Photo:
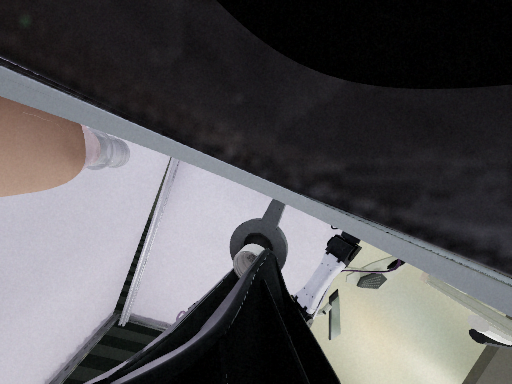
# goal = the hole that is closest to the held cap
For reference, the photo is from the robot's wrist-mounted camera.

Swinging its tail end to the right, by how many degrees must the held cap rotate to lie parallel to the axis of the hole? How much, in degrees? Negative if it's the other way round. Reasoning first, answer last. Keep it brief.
Leading end at [255, 258]
10 mm back along its center line: [251, 265]
If it were straight, that would be at [251, 263]
The difference has a component of 0.6 px to the left
At about 1.15 px/mm, that's 0.6 / 1.15 = 0.5 mm
Its tail end leans asin(0.5 / 10) = 3° that way, so its leading end points to the right
=> 3

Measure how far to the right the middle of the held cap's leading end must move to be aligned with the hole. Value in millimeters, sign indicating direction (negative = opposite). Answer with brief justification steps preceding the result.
Leading end at [255, 258], hole at [256, 249]
Gap along the axis ≈ 8.6 mm
Pushed straight in, it lands at [258, 255]
Its miss has a component of 2.1 px to the right
Scale that way ≈ 1.02 px/mm
Offset = 2.1 / 1.02 = 2.1 mm
=> -2.1

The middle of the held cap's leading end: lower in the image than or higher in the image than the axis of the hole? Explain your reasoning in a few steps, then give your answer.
Leading end at [255, 258], hole at [256, 249]
Gap along the axis ≈ 8.6 mm
Pushed straight in, it lands at [258, 255]
Its miss has a component of 5.0 px toward the bottom of the picture
Scale that way ≈ 1.08 px/mm
Offset = 5.0 / 1.08 = 4.6 mm
=> lower

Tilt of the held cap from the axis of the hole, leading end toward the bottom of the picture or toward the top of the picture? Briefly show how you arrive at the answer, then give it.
Leading end at [255, 258]
10 mm back along its center line: [251, 265]
If it were straight, that would be at [251, 263]
The difference has a component of 2.5 px toward the bottom of the picture
At about 1.23 px/mm, that's 2.5 / 1.23 = 2.0 mm
Its tail end leans asin(2.0 / 10) = 12° that way, so its leading end points toward the top of the picture
=> up
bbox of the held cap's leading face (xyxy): [240, 243, 271, 273]
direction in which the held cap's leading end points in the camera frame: [0.35, -0.18, 0.92]
